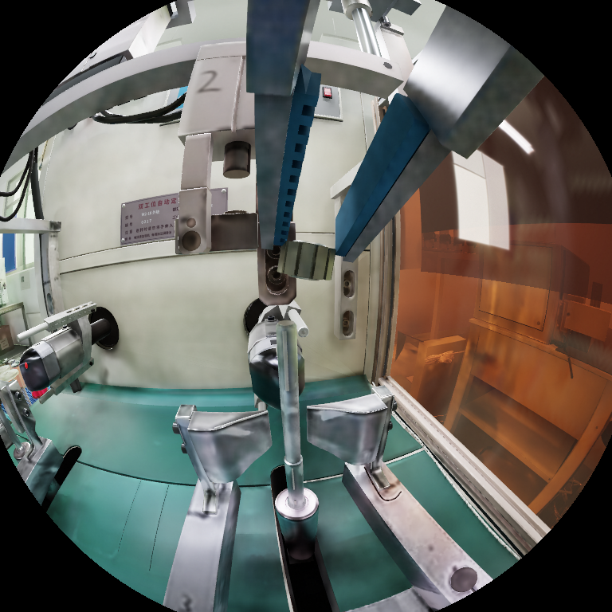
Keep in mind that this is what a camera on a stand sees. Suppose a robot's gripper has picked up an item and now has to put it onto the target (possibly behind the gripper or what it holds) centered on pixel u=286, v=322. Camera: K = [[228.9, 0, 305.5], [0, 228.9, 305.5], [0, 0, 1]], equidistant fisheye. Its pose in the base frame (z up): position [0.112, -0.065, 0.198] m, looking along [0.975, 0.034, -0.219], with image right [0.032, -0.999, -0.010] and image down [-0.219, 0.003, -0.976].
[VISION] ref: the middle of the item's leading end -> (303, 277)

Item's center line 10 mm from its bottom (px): (308, 247)
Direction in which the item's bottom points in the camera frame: [-0.16, 0.97, 0.20]
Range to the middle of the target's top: 8.0 cm
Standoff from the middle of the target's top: 15.8 mm
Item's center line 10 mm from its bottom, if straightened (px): (303, 246)
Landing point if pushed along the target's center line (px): (304, 325)
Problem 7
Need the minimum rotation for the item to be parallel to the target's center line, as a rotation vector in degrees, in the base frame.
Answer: [-10, -1, 0]
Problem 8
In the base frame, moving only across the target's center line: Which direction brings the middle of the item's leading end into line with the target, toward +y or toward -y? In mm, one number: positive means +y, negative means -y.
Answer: 6.4
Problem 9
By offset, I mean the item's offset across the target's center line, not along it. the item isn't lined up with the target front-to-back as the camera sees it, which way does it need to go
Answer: back, away from the camera
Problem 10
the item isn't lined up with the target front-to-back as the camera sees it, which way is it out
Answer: forward, toward the camera
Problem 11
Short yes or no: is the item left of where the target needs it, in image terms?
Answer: No
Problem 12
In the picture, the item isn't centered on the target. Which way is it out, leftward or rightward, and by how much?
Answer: Rightward, 6.1 mm
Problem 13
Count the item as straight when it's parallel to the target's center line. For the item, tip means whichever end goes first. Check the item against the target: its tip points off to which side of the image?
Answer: Left
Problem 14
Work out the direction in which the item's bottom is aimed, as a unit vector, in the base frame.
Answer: [-0.02, 0.17, -0.99]
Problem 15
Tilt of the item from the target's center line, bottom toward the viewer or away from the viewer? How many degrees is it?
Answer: 0.4° toward
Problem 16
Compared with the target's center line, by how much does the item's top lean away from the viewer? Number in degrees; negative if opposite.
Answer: 0.4
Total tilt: 9.9°
